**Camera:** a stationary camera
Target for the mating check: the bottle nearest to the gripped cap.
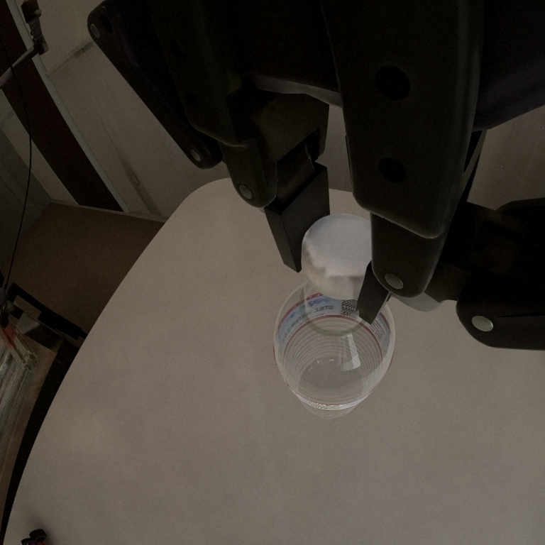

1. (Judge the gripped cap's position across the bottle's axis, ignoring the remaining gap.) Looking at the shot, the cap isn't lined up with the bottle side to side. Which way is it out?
Right
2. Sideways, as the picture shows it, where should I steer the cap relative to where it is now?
Further left
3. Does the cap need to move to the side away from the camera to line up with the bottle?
No
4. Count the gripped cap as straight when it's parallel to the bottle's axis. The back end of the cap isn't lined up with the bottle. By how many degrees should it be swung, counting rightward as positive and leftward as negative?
-4°
